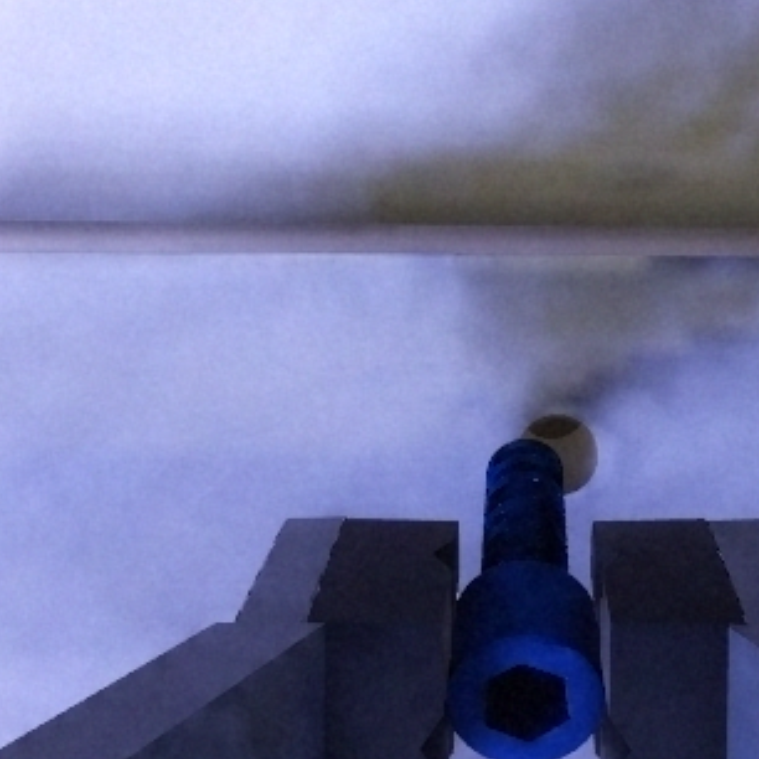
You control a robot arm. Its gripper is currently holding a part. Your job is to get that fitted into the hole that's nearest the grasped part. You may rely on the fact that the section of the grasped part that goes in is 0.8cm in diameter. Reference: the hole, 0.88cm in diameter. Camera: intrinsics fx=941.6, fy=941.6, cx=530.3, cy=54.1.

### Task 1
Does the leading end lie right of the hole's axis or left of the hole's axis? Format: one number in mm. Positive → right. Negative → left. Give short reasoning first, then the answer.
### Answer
Leading end at [524, 468], hole at [557, 455]
Gap along the axis ≈ 3.5 mm
Pushed straight in, it lands at [524, 453]
Its miss has a component of 32.8 px left
Scale that way ≈ 9.09 px/mm
Offset = 32.8 / 9.09 = 3.6 mm
Final answer: -3.6
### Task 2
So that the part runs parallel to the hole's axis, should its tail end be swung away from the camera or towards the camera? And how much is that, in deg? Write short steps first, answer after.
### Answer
If it were straight, the part would be seen about 26° from end-on
It's seen about 36° from end-on
Its tail end leans 36 - 26 = 10° away from the camera, so its leading end points towards the camera
Final answer: towards, 10°
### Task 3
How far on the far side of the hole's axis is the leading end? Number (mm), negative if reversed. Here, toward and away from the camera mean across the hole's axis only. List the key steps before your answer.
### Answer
Leading end at [524, 468], hole at [557, 455]
Gap along the axis ≈ 3.5 mm
Pushed straight in, it lands at [524, 453]
Its miss has a component of 4.5 px towards the camera
Scale that way ≈ 8.91 px/mm
Offset = 4.5 / 8.91 = 0.5 mm
Final answer: -0.5
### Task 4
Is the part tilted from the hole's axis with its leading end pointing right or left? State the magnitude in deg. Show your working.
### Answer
Leading end at [524, 468]
20 mm back along its center line: [524, 620]
If it were straight, that would be at [527, 582]
The difference has a component of 4.9 px left
At about 11.74 px/mm, that's 4.9 / 11.74 = 0.4 mm
Its tail end leans asin(0.4 / 20) = 1° that way, so its leading end points right
Final answer: right, 1°
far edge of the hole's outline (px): [559, 495]
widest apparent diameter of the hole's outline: 81 px
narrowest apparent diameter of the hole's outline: 78 px
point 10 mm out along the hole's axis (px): [561, 502]
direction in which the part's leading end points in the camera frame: [-0.01, -0.22, 0.98]
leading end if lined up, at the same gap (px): [558, 471]
